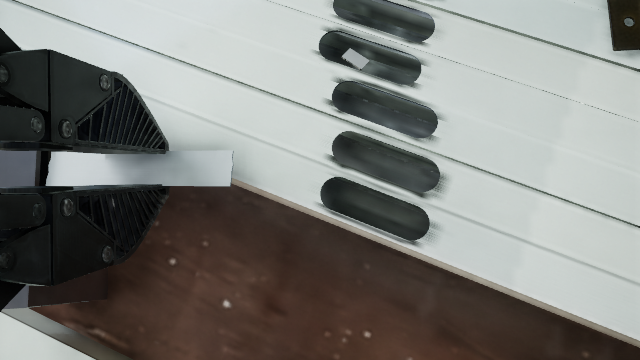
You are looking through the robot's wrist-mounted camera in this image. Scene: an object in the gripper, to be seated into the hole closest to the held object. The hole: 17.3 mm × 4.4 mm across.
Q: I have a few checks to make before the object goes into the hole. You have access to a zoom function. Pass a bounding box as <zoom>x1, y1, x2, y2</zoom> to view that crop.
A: <zoom>10, 70, 180, 240</zoom>
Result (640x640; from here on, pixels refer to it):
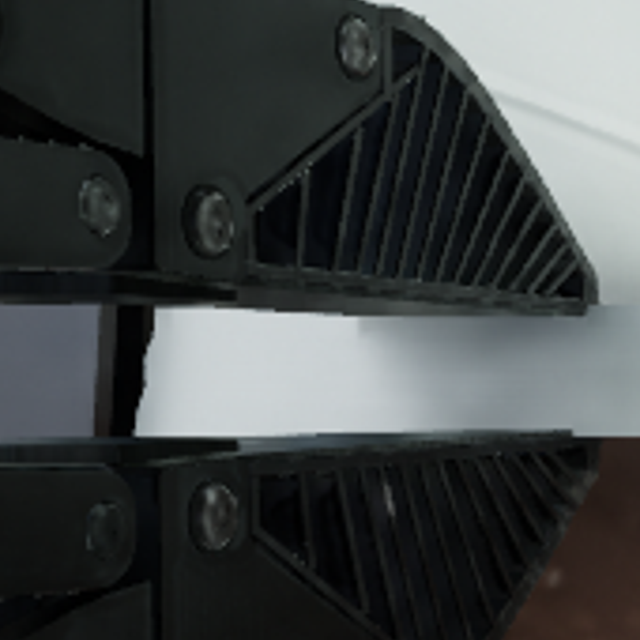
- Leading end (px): (146, 373)
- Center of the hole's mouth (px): (127, 372)
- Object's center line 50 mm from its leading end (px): (596, 371)
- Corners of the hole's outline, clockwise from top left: (118, 288), (145, 298), (137, 455), (109, 449)
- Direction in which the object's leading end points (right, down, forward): [-0.99, 0.00, 0.12]
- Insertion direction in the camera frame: [-0.99, 0.07, 0.10]
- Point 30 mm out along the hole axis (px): (397, 350)
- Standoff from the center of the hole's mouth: 2 mm
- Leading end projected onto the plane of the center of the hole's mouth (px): (128, 374)
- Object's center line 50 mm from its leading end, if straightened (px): (600, 335)
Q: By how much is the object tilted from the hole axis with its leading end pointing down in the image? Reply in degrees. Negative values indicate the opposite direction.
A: -4
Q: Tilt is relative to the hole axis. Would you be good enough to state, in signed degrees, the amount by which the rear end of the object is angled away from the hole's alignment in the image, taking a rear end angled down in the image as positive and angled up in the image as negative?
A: +4°
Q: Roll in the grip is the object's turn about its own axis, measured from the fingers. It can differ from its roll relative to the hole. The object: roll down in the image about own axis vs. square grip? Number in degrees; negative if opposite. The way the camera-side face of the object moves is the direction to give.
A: -14
